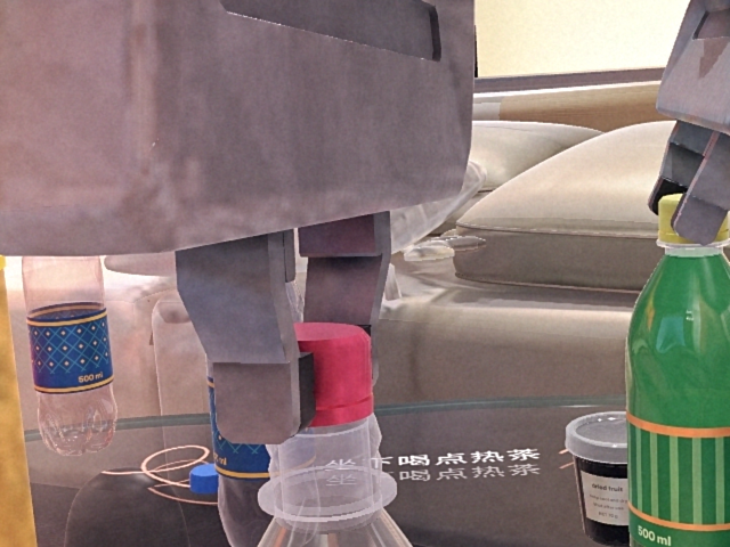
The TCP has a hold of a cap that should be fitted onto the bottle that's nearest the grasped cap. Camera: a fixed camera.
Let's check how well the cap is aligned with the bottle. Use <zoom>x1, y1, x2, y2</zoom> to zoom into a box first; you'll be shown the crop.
<zoom>160, 300, 380, 520</zoom>
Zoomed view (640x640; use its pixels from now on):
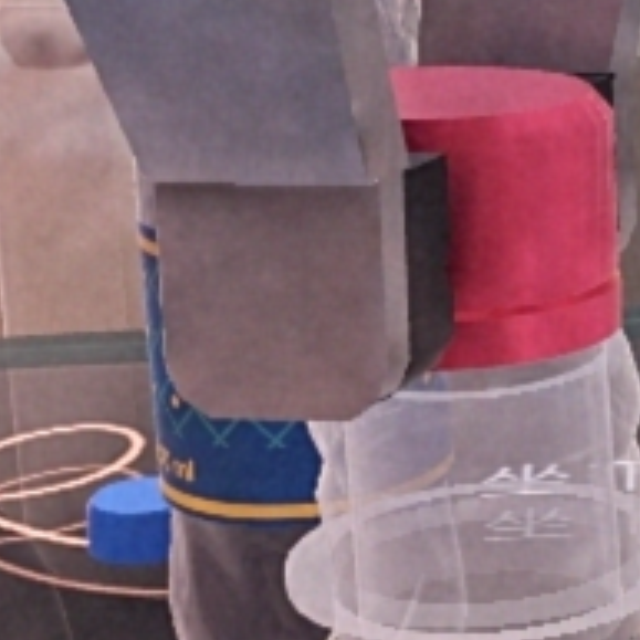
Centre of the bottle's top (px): (472, 350)
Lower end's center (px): (431, 325)
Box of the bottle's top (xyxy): [317, 304, 628, 401]
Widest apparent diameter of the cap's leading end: 380 px
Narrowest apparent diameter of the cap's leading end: 85 px
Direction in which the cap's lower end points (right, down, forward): [0.02, 0.99, 0.11]
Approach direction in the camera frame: [0.06, 0.98, 0.18]
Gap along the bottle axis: 1.4 mm
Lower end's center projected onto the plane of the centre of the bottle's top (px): (432, 342)
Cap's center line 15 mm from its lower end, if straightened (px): (418, 147)
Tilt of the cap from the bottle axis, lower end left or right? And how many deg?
Left, 3 degrees
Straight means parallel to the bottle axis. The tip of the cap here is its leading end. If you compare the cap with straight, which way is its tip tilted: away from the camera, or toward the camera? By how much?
Toward the camera, 4 degrees
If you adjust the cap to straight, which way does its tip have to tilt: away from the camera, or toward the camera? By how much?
Away from the camera, 4 degrees
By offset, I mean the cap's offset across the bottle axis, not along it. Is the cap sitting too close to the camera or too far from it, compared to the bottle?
Too far
